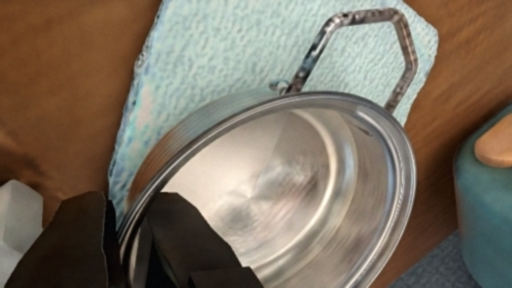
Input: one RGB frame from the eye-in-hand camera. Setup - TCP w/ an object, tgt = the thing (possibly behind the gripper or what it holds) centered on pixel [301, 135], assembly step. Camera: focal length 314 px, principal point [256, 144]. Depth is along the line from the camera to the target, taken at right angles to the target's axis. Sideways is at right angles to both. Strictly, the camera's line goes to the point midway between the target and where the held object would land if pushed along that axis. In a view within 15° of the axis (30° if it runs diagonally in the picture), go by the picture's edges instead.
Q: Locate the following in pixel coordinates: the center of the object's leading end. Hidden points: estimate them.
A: [248, 197]
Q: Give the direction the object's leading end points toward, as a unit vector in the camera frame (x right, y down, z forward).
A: [-0.41, -0.42, 0.81]
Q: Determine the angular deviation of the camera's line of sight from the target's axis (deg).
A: 41
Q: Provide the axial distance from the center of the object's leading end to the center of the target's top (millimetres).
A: 4.9
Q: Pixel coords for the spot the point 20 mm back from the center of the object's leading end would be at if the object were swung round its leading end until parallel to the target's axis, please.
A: [272, 229]
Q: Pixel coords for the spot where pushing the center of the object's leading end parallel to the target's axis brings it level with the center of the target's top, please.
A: [243, 190]
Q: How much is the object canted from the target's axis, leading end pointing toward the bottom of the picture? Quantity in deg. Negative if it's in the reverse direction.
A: 0
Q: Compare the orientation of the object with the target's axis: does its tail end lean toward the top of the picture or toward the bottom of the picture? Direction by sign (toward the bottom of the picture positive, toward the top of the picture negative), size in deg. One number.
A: 0
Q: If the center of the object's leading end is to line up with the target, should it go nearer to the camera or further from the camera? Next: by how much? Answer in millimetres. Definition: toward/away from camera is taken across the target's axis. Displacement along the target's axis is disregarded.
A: 1.1 mm further
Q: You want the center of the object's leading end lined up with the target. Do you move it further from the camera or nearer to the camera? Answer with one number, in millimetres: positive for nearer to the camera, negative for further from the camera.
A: -1.1
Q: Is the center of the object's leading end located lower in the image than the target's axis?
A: Yes
